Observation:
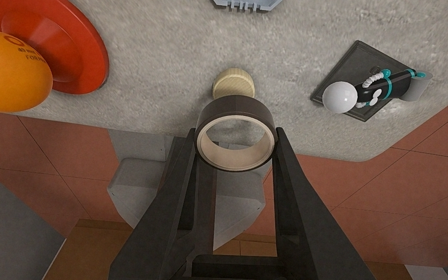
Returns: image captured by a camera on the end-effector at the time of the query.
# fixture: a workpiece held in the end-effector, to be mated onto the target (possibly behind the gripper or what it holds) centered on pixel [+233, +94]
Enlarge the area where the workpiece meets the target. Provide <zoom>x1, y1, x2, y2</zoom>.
<zoom>190, 50, 320, 180</zoom>
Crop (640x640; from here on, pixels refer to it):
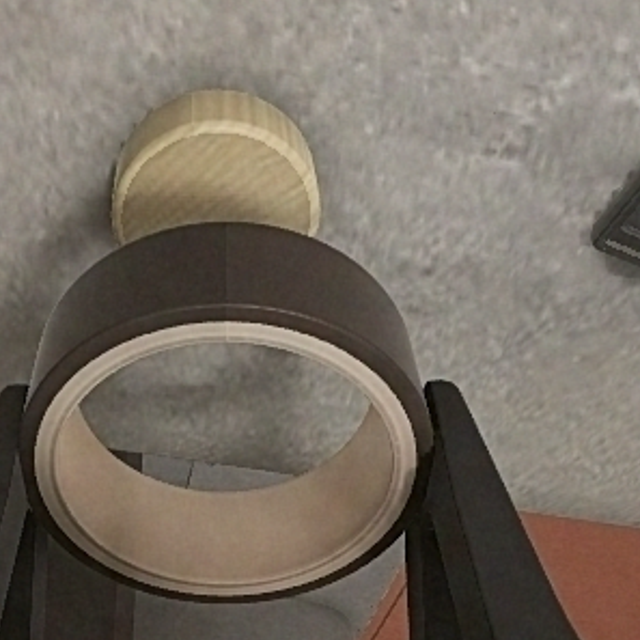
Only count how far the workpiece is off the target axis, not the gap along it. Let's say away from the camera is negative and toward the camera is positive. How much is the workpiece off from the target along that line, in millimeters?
-4.5 mm
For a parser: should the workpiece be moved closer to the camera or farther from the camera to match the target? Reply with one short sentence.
It should be moved closer to the camera.
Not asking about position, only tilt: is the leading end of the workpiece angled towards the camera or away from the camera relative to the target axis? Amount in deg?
away, 2°
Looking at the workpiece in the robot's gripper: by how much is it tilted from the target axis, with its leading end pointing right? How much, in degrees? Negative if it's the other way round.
1
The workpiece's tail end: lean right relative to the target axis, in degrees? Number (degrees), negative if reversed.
-1
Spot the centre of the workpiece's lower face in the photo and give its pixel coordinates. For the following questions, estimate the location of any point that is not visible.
(222, 386)
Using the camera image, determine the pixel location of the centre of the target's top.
(215, 222)
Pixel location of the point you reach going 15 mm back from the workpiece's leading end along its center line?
(223, 466)
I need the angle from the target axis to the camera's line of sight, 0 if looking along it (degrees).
31°
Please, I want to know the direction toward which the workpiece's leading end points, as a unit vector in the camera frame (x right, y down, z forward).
[0.04, -0.68, 0.73]
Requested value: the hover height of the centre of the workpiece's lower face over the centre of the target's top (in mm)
33.6 mm
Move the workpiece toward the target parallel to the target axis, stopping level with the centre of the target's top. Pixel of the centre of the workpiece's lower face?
(217, 247)
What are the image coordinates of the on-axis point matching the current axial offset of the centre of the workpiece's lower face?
(220, 360)
